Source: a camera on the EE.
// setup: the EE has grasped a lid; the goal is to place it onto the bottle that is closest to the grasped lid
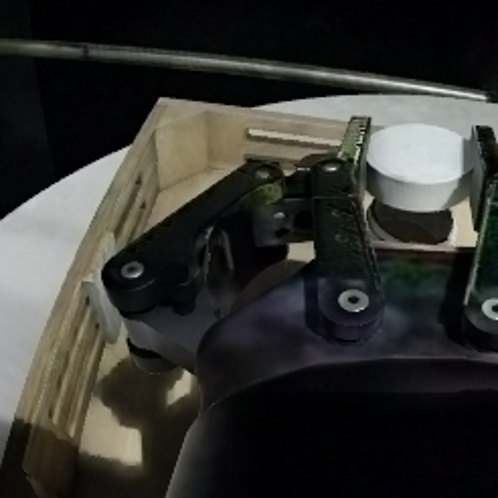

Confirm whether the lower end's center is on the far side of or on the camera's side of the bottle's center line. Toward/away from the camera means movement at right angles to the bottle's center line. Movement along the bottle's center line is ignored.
Camera's side
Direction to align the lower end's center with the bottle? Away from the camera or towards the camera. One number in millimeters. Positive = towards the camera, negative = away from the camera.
-4.6
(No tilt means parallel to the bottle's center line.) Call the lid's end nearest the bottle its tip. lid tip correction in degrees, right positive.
-10.4
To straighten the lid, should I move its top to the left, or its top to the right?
Top to the right
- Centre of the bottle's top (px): (414, 213)
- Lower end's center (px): (417, 178)
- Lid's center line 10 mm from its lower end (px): (419, 154)
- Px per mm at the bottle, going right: 2.6
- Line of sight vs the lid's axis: 56.2°
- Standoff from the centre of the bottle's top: 19.7 mm
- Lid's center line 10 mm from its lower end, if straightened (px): (424, 155)
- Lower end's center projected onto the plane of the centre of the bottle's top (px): (405, 218)
